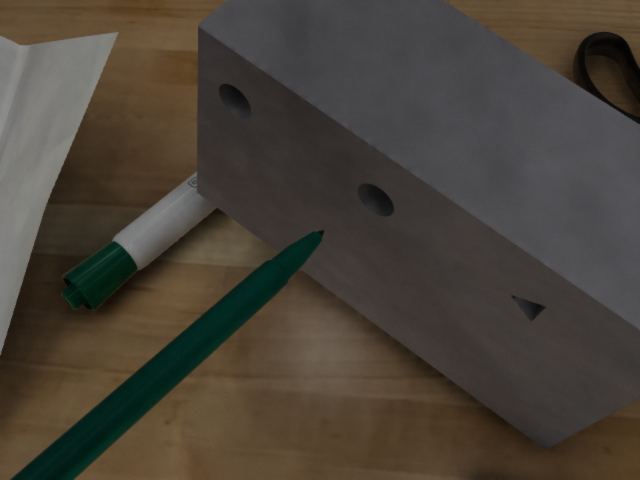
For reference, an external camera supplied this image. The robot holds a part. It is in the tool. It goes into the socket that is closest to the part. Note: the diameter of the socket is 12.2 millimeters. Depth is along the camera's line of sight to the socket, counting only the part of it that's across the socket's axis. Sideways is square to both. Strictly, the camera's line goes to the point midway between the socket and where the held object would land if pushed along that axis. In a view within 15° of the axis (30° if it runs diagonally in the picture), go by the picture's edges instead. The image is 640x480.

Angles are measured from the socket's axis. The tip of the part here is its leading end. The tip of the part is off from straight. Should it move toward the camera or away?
toward
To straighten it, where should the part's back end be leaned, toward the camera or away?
It should be leaned away from the camera.
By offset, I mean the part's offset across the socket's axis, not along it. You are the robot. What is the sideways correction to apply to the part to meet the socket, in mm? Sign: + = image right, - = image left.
+5 mm
